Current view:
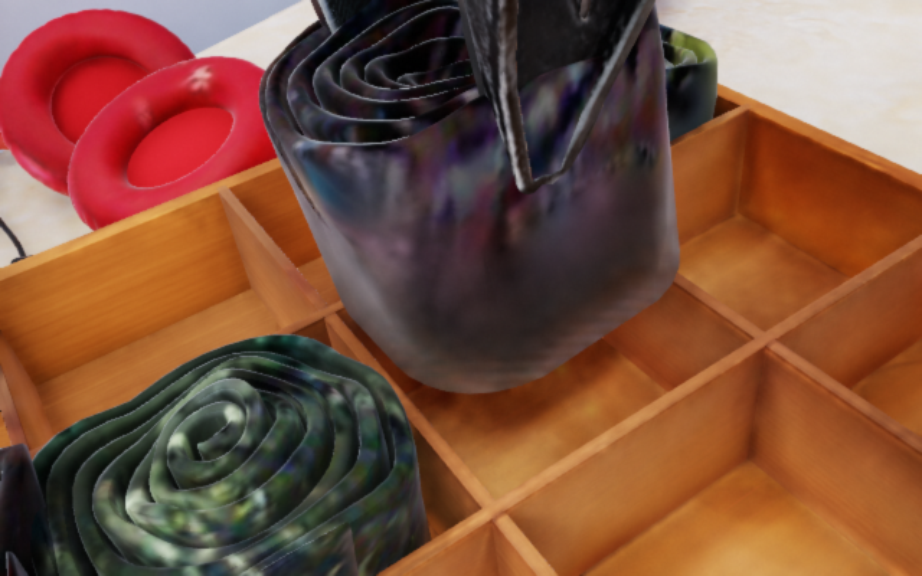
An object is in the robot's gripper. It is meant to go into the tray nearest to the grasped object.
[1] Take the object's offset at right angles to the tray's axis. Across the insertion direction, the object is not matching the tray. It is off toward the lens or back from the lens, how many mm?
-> Back from the lens, 12.4 mm.
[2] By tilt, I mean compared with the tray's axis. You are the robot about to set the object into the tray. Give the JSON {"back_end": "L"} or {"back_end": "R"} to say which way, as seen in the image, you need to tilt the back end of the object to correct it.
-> {"back_end": "R"}
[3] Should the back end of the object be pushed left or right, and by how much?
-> Right, 7°
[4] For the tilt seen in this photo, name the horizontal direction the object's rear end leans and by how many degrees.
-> Left, 7°
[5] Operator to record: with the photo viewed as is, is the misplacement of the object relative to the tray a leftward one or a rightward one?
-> Leftward
